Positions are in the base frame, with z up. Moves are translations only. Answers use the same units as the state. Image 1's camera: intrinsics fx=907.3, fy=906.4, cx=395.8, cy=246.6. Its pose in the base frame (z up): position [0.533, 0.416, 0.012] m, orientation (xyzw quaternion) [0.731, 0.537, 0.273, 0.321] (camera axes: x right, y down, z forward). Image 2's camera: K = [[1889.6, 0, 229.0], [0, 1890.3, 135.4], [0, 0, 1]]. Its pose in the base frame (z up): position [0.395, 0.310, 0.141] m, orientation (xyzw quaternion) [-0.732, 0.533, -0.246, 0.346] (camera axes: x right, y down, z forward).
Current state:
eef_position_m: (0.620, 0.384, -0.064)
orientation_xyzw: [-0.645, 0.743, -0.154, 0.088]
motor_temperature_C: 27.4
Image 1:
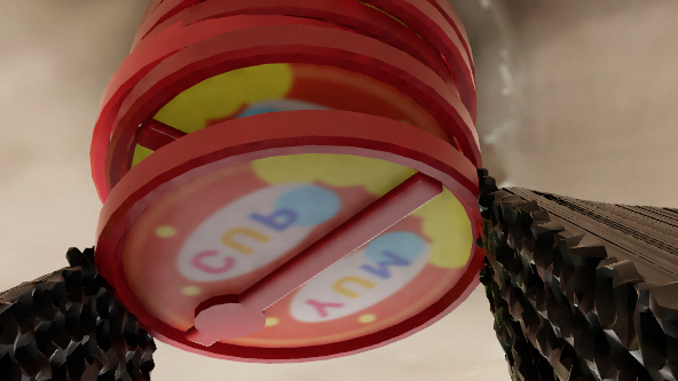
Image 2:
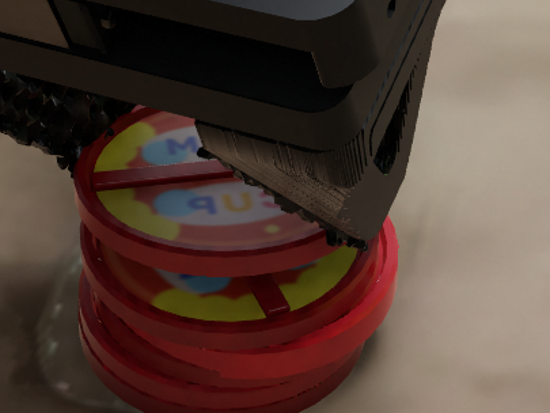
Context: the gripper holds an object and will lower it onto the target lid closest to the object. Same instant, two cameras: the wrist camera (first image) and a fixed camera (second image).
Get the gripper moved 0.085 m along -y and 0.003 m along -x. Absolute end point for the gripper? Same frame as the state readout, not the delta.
(0.617, 0.299, -0.064)
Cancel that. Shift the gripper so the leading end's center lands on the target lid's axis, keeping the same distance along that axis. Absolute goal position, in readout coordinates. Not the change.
(0.620, 0.384, -0.064)
